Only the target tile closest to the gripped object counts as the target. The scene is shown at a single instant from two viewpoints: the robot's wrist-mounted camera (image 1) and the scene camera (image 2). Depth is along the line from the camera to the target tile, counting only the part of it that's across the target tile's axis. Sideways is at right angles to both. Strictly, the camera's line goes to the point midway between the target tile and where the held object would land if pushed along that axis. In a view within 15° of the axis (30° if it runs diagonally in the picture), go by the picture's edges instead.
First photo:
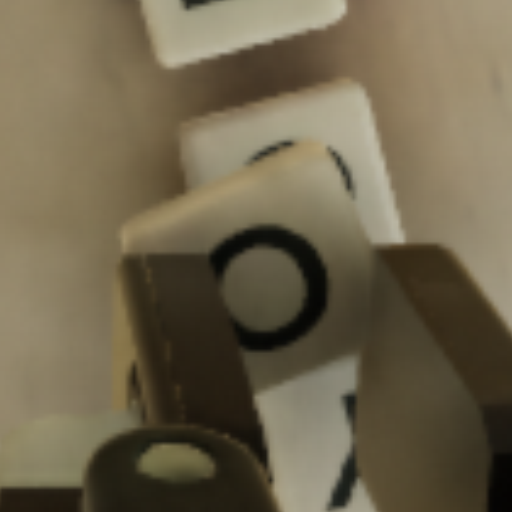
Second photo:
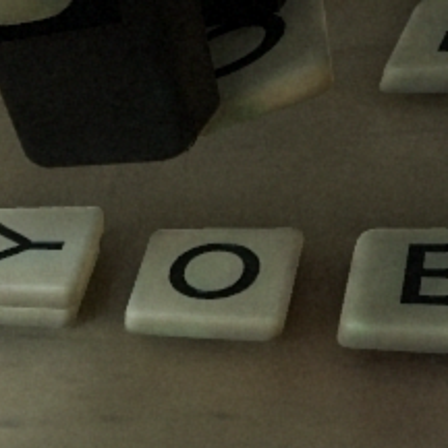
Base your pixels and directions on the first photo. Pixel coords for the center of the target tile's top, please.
x=292, y=195

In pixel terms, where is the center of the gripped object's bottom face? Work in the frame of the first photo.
x=256, y=268

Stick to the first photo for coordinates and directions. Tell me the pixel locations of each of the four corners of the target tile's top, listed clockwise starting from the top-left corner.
x=173, y=128, x=363, y=76, x=411, y=262, x=222, y=311

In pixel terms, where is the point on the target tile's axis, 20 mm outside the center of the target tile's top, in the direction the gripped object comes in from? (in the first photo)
x=316, y=223

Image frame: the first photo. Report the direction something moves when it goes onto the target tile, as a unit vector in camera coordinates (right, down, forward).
[0.12, -0.14, 0.98]

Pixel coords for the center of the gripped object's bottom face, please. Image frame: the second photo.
x=230, y=81

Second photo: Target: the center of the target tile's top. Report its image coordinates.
x=213, y=269

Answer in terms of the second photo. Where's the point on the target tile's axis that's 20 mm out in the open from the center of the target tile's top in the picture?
x=231, y=149

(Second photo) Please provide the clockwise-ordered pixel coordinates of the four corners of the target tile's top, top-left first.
x=152, y=225, x=307, y=224, x=285, y=321, x=122, y=313

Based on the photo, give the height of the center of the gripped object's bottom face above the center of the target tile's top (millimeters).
25 mm

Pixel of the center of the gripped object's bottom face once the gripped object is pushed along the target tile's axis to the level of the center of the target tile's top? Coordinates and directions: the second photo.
x=209, y=239

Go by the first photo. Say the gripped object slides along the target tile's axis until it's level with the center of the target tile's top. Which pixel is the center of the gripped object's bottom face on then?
x=233, y=227

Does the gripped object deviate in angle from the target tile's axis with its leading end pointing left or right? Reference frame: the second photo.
Right

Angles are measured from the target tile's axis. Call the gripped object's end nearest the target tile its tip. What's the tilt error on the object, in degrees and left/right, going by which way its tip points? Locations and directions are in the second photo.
16.0° right

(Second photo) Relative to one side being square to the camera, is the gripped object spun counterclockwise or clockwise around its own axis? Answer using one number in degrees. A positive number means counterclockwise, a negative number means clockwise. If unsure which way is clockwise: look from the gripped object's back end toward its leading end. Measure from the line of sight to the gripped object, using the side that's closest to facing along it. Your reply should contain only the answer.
-5.8

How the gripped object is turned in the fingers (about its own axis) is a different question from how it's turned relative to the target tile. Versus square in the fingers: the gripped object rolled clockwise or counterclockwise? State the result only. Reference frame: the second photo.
Counterclockwise

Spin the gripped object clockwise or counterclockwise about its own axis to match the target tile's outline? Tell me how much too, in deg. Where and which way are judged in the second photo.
Clockwise, 9.7°

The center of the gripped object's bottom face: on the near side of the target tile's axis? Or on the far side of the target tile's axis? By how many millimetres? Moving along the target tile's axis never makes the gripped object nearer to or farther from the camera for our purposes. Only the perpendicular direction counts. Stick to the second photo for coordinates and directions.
Far side, 6 mm

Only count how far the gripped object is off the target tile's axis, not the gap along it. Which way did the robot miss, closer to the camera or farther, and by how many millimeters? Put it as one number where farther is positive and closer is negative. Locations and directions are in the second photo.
+6 mm
